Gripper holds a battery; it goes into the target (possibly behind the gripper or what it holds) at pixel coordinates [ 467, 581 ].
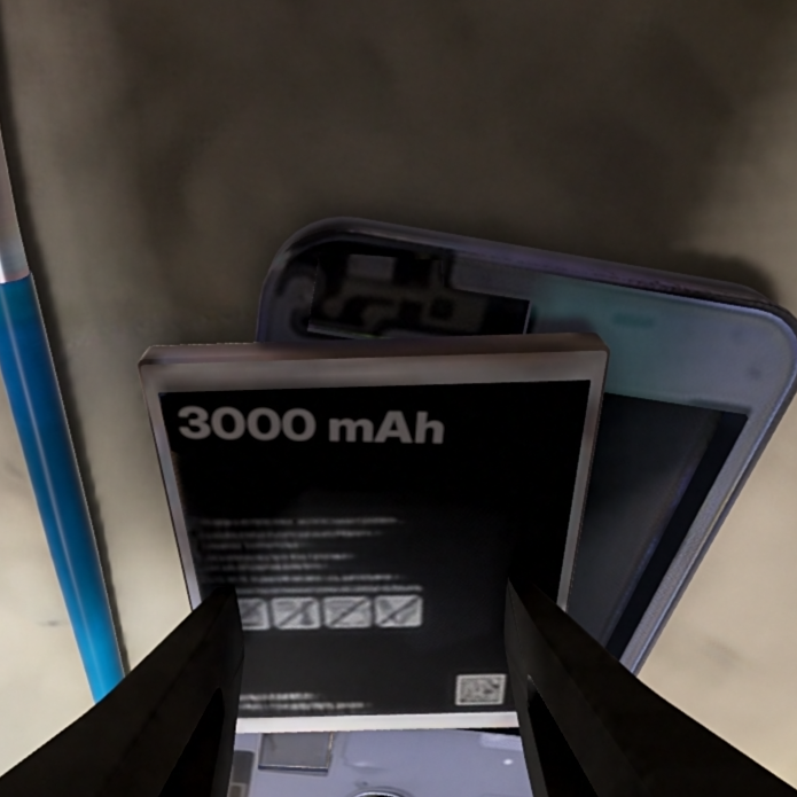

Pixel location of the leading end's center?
(377, 553)

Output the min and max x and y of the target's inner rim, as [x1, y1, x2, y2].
[252, 343, 753, 743]

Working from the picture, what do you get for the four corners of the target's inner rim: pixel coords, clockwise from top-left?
(307, 343), (753, 413), (576, 743), (252, 707)

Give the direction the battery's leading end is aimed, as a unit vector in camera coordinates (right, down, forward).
[0.00, -0.46, 0.89]

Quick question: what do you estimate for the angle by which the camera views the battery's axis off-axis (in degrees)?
44°

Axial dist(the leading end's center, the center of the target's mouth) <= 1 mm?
yes

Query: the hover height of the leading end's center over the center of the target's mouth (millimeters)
0.3 mm

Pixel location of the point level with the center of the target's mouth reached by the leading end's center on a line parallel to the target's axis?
(377, 552)

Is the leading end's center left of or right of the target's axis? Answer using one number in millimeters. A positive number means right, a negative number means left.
-14.5

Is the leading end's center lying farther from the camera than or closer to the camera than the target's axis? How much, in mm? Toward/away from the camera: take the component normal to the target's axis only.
closer, 8.6 mm

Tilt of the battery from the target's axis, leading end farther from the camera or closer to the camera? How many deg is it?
0°

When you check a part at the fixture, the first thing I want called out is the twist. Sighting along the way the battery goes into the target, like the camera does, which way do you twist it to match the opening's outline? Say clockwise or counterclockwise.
clockwise

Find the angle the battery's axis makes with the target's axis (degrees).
0°
